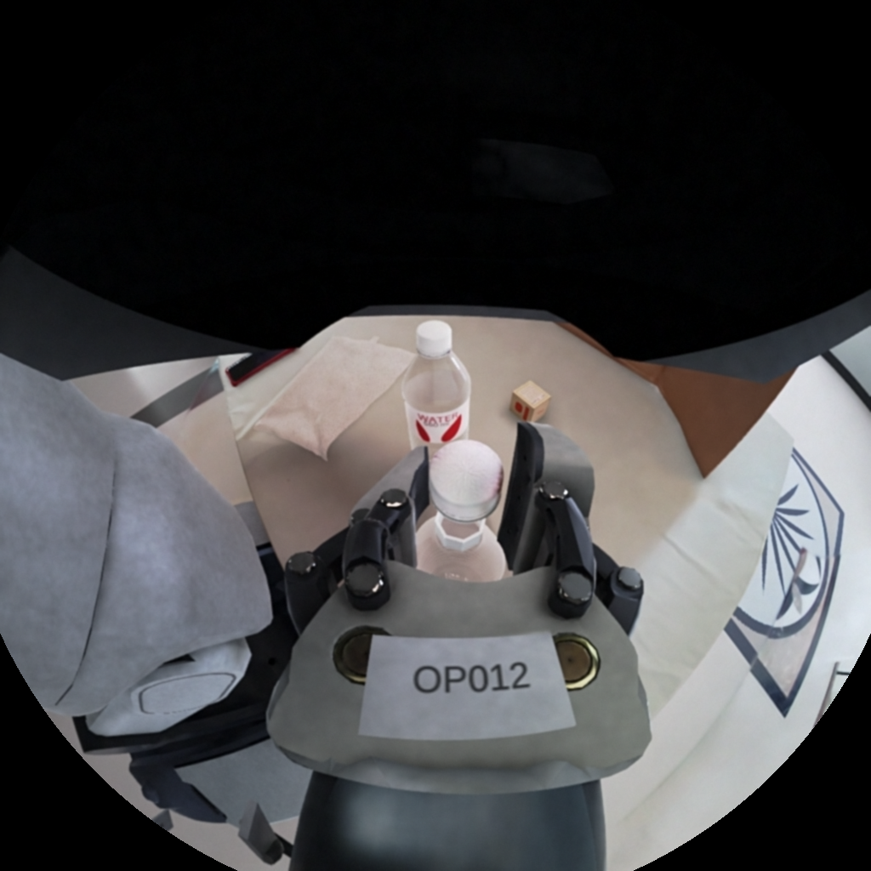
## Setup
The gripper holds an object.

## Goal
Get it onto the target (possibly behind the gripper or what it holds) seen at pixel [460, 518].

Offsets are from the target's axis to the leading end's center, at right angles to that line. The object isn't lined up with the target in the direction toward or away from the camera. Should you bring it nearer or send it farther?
Nearer
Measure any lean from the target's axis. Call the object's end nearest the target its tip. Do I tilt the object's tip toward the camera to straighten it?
Yes.
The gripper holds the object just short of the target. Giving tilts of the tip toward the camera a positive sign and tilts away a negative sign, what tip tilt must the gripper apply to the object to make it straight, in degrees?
+5°
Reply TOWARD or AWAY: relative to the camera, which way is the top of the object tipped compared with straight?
TOWARD
